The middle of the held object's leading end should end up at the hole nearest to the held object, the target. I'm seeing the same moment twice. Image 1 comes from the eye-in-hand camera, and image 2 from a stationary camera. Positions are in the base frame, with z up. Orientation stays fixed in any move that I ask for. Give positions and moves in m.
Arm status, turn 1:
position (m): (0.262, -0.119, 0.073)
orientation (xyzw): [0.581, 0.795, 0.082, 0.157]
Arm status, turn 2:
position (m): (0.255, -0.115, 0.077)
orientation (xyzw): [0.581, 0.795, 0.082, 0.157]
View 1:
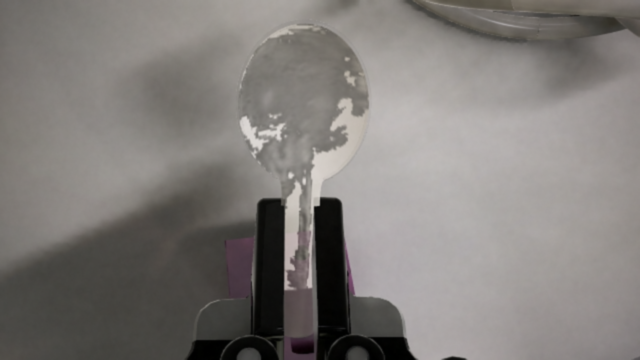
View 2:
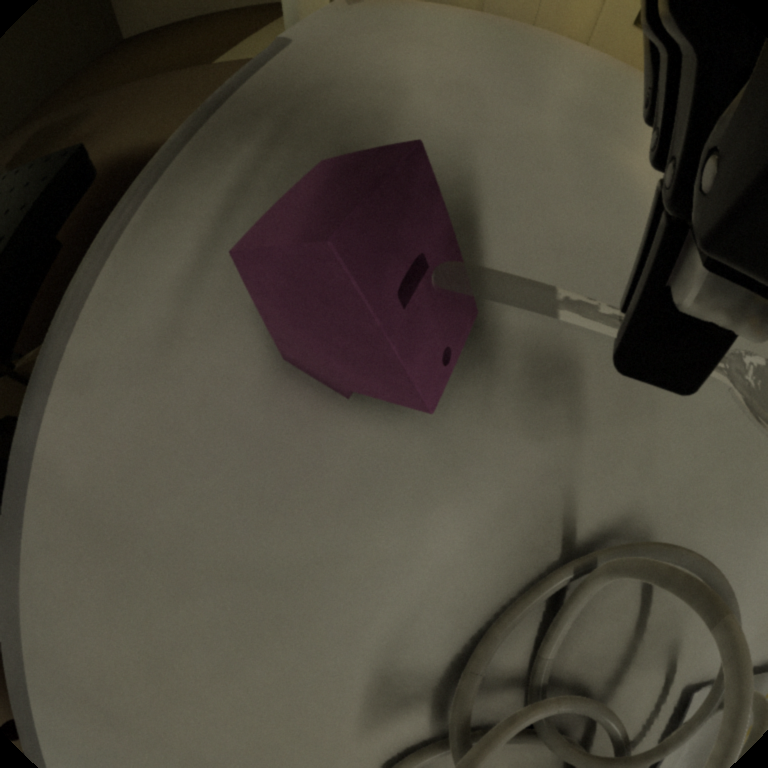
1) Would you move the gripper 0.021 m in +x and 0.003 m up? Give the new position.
(0.276, -0.115, 0.080)
